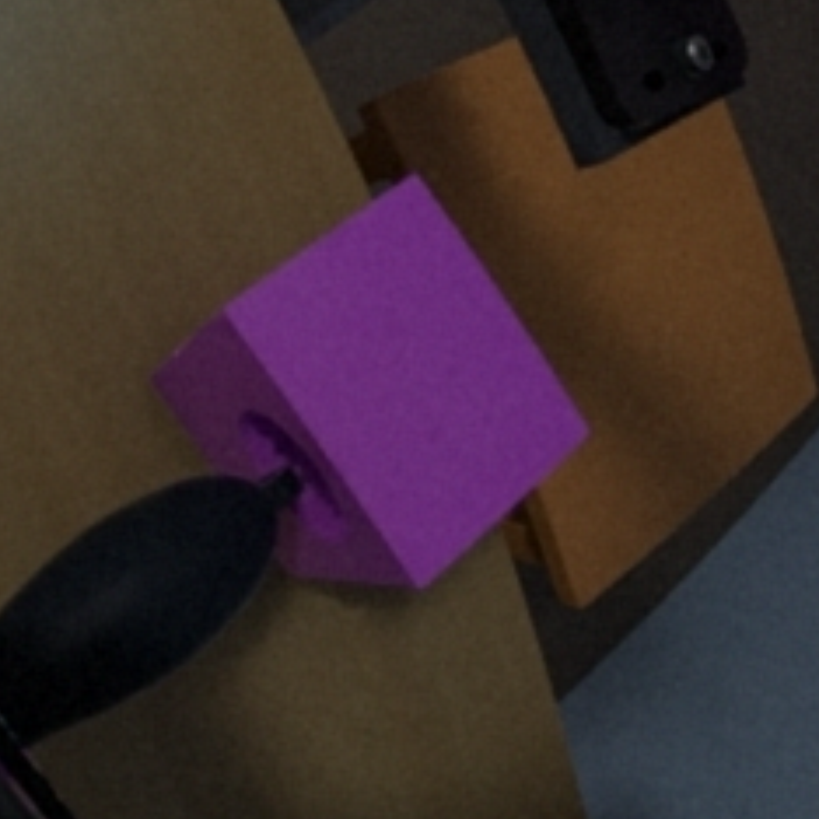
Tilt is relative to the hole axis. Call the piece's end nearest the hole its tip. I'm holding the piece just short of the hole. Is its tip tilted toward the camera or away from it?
Away from the camera.
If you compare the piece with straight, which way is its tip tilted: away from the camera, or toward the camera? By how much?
Away from the camera, 3 degrees
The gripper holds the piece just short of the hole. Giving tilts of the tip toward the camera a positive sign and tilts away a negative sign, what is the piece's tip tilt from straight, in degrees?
-3°
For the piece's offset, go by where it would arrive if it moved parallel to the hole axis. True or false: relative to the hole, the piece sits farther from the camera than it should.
False
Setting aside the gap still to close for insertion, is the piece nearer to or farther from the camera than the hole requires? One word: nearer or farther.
nearer
